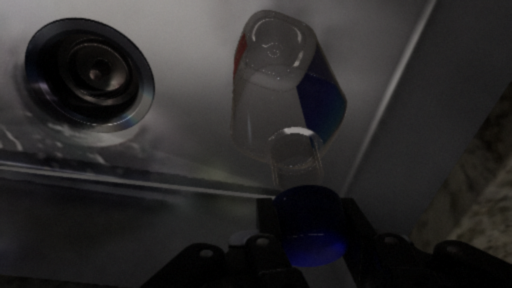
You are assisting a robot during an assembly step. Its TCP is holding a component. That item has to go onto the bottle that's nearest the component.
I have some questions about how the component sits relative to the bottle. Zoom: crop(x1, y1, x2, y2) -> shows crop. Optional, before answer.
crop(220, 118, 390, 288)
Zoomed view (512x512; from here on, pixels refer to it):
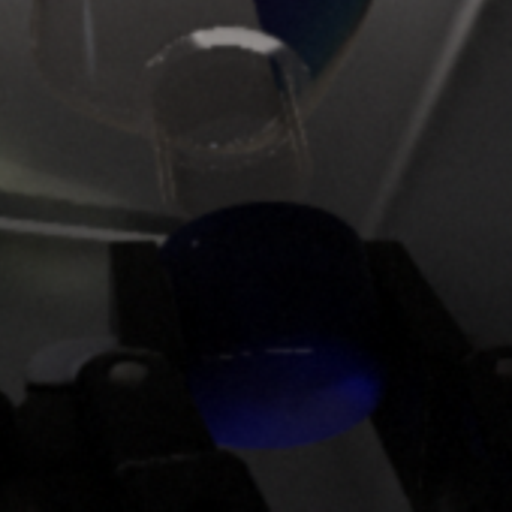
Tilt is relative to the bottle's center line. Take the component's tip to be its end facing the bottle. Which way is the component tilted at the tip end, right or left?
Right
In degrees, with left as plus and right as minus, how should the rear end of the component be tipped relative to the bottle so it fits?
-3°
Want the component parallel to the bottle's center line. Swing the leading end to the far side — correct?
Yes
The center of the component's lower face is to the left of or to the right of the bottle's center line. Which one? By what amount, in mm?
1 mm right
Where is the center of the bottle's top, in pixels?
x=235, y=177
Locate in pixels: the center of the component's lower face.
x=257, y=266
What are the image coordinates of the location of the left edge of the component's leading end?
x=152, y=280
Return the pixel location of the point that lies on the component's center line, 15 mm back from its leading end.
x=270, y=357
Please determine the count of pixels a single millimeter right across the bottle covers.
6.1
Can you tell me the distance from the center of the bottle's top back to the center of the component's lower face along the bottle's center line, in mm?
23
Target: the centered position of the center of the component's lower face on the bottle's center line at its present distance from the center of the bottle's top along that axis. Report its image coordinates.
x=253, y=276
